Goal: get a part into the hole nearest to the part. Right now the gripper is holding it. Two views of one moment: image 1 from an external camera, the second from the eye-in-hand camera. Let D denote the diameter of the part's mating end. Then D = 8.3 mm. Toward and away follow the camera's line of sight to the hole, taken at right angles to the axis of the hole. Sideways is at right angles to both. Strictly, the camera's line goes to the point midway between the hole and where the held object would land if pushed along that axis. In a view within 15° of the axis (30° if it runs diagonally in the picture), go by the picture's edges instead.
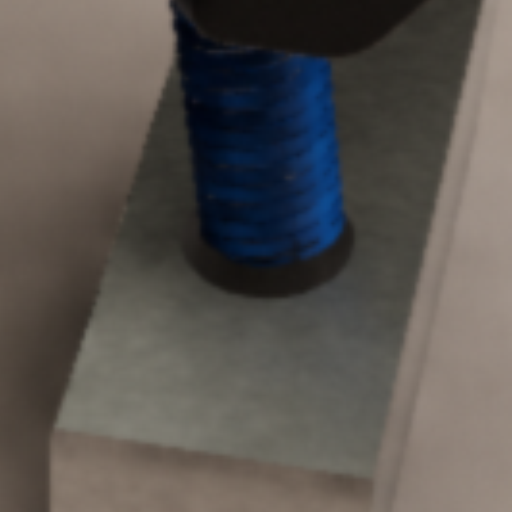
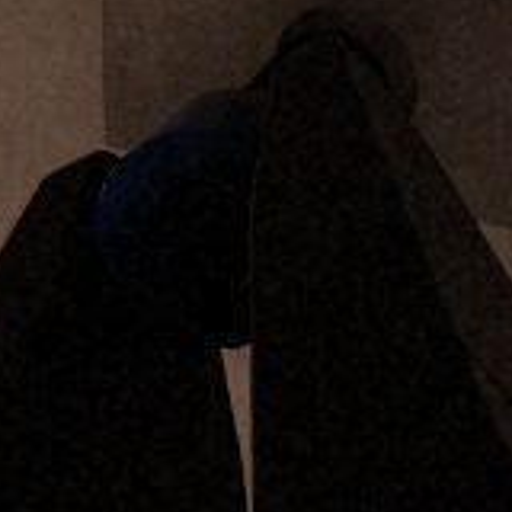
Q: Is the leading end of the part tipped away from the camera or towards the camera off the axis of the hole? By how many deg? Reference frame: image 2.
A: 12° away
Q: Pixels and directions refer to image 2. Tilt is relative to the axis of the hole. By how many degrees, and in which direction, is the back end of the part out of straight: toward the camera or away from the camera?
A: 12°, toward the camera
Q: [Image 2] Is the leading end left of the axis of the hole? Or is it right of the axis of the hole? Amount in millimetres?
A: 0.3 mm left
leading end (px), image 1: (272, 228)
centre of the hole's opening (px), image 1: (267, 237)
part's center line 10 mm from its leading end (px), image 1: (255, 85)
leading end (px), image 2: (329, 88)
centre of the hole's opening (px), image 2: (345, 75)
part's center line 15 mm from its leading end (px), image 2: (266, 162)
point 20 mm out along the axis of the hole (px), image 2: (224, 225)
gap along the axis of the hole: 1.4 mm
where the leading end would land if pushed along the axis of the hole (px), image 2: (337, 78)
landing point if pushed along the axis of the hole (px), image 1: (271, 245)
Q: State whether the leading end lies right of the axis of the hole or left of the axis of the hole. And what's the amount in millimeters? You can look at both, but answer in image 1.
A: 0.3 mm right
